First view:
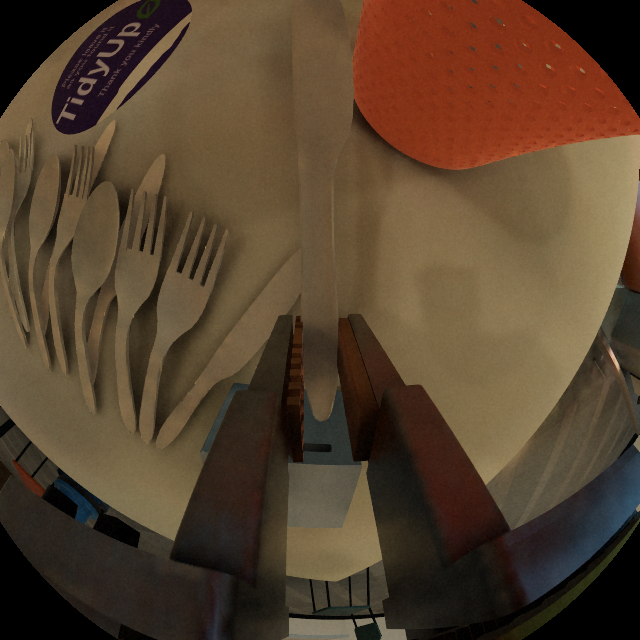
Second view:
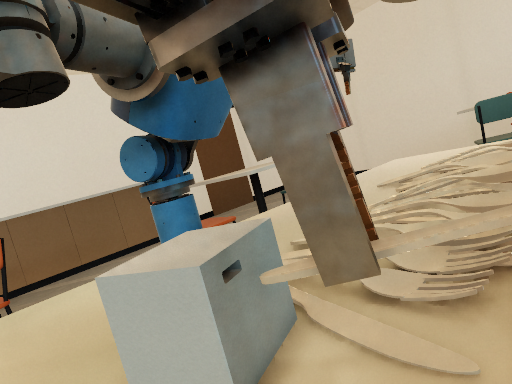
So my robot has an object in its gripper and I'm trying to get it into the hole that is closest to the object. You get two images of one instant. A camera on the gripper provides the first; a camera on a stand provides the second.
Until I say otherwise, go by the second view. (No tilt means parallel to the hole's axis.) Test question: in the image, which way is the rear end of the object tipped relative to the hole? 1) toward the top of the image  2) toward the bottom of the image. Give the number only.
1
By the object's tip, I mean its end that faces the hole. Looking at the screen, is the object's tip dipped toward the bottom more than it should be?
Yes
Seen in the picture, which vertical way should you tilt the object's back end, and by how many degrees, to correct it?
Down, 9°
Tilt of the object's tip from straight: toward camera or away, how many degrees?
Toward, 4°
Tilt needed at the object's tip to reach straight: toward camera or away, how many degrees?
Away, 4°
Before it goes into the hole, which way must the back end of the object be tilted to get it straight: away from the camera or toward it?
The back end must be tilted 4° toward the camera.
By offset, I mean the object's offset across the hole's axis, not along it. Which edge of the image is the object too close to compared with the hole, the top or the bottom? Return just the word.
bottom
